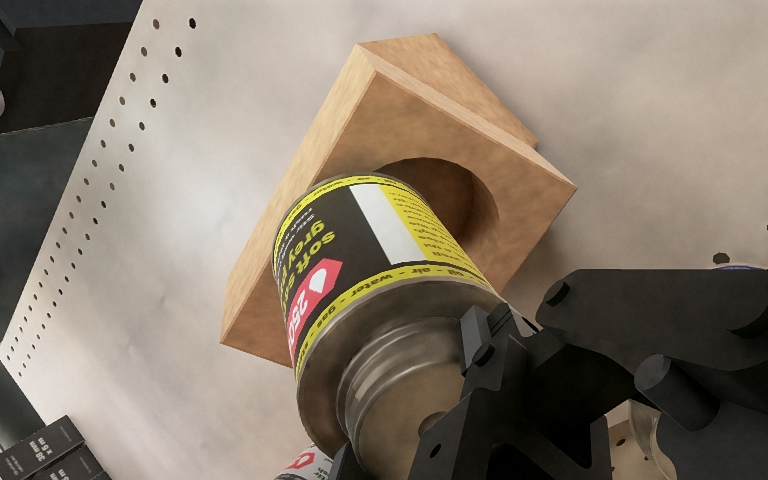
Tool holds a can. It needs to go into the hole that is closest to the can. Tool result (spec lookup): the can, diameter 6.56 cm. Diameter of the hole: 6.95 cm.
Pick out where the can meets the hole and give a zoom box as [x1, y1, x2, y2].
[130, 0, 600, 470]
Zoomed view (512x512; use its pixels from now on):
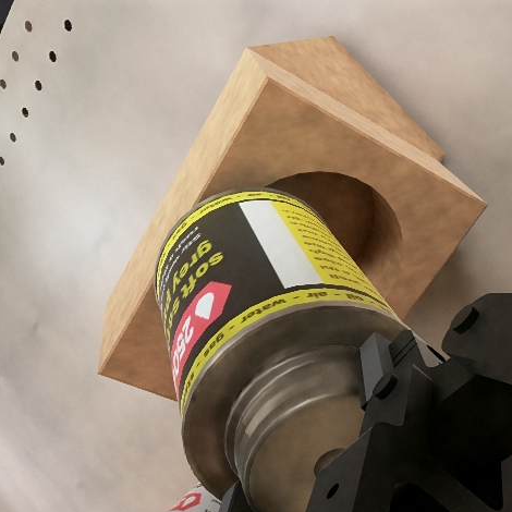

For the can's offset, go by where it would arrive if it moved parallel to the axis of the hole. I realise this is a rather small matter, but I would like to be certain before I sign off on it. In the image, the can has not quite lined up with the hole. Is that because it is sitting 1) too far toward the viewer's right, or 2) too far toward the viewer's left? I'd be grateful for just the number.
2

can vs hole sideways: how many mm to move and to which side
23.2 mm, right

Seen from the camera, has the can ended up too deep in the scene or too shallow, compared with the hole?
Too shallow

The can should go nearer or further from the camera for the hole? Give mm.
Further, 7.5 mm.
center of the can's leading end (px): (247, 274)
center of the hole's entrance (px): (311, 261)
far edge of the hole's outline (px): (335, 334)
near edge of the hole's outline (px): (283, 177)
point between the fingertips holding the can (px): (331, 448)
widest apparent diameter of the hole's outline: 190 px
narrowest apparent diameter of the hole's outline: 164 px
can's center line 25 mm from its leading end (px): (263, 309)
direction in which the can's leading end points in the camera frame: [-0.25, -0.44, 0.87]
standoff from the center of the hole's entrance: 6.0 mm
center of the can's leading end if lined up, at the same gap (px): (315, 269)
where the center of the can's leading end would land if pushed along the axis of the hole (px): (245, 266)
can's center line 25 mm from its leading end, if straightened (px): (257, 311)
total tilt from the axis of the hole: 5 deg
